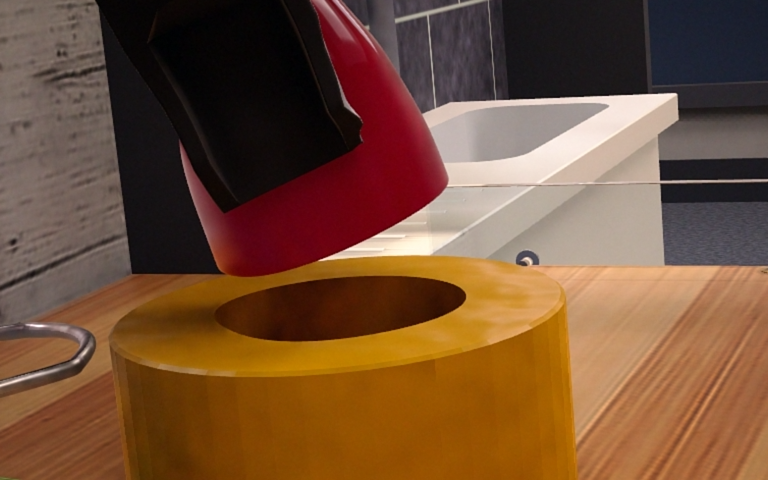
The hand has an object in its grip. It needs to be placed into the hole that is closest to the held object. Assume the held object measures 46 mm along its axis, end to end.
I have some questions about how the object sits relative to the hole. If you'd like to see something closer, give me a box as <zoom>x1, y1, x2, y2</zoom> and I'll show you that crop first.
<zoom>90, 30, 520, 460</zoom>
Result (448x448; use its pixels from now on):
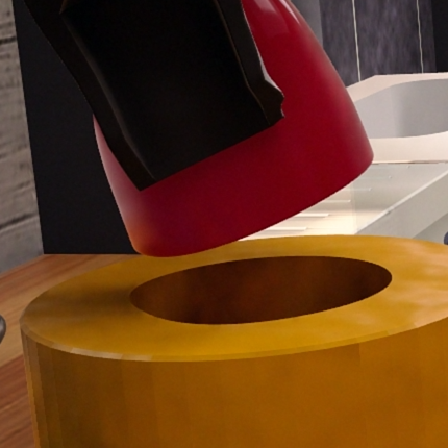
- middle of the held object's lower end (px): [251, 204]
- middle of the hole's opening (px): [257, 287]
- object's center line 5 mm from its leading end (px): [239, 175]
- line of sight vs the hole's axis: 76.2°
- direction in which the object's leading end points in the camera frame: [0.37, 0.90, 0.23]
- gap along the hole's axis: 13.7 mm
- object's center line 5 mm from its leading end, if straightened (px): [248, 173]
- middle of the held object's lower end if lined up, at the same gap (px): [249, 204]
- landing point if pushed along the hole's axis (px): [259, 286]

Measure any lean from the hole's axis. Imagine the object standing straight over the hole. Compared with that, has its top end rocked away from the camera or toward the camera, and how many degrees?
Toward the camera, 1.7 degrees.

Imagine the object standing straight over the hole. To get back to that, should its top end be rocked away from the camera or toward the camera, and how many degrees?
Away from the camera, 1.7 degrees.

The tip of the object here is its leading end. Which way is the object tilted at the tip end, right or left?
Right

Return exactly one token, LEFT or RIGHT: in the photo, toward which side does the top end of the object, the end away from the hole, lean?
LEFT
